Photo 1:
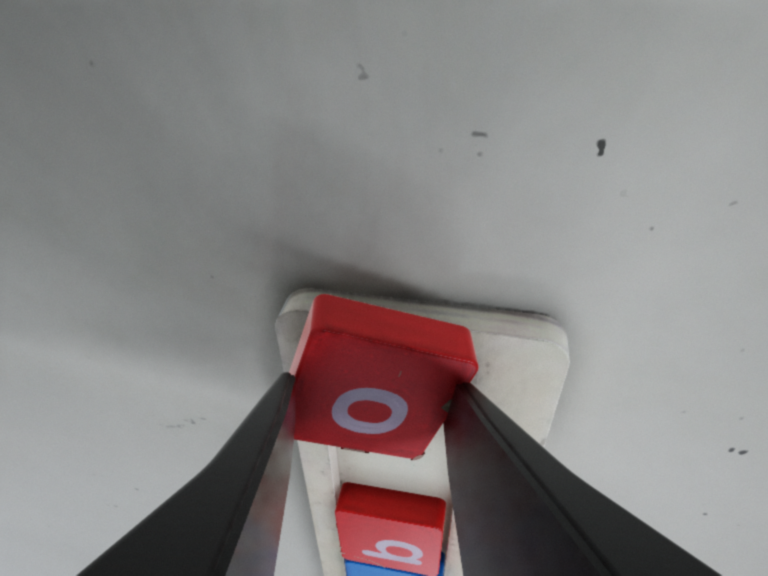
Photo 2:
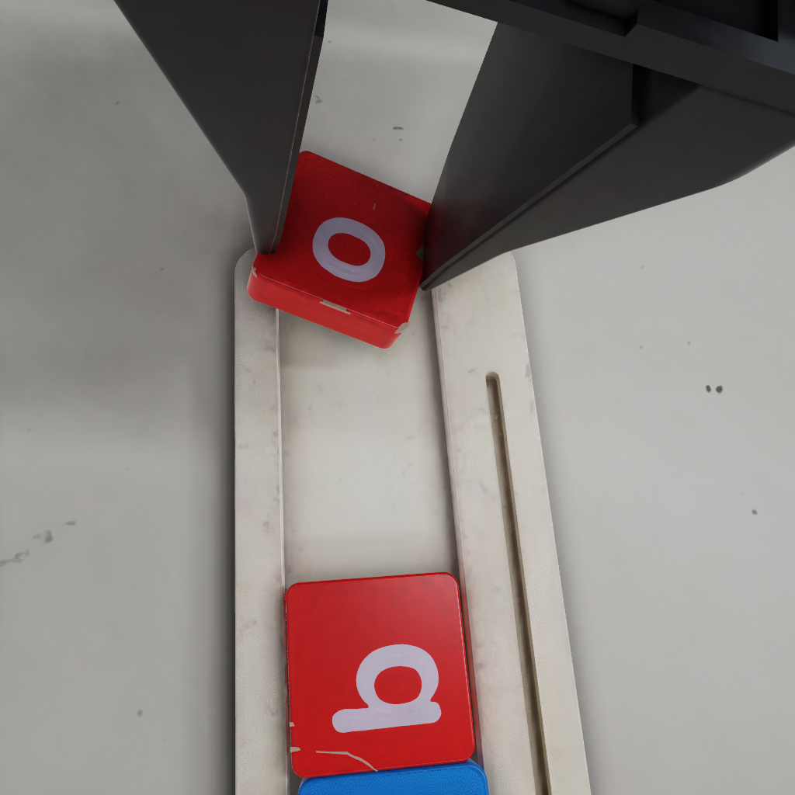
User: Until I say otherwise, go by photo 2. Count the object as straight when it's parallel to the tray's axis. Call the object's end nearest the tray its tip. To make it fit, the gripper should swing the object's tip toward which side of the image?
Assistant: Right
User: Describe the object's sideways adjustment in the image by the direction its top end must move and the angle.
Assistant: Left, 13°
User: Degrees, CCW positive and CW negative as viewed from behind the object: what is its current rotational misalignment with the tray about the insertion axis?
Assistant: -20°
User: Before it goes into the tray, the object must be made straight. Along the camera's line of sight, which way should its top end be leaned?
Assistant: Toward the camera
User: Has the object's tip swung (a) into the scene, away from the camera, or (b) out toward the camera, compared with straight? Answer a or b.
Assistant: b
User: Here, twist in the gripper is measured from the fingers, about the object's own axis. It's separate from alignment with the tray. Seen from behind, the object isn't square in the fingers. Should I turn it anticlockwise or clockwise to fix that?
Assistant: anticlockwise
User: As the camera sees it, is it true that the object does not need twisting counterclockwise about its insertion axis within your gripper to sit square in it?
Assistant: No
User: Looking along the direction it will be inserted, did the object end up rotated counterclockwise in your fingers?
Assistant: No
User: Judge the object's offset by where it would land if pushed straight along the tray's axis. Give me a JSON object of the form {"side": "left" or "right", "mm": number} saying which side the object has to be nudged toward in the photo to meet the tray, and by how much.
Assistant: {"side": "right", "mm": 6.3}
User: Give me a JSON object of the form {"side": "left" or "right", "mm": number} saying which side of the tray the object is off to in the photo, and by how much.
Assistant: {"side": "left", "mm": 6.3}
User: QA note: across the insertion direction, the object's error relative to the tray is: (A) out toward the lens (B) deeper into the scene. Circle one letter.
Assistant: B
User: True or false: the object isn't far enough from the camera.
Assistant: False
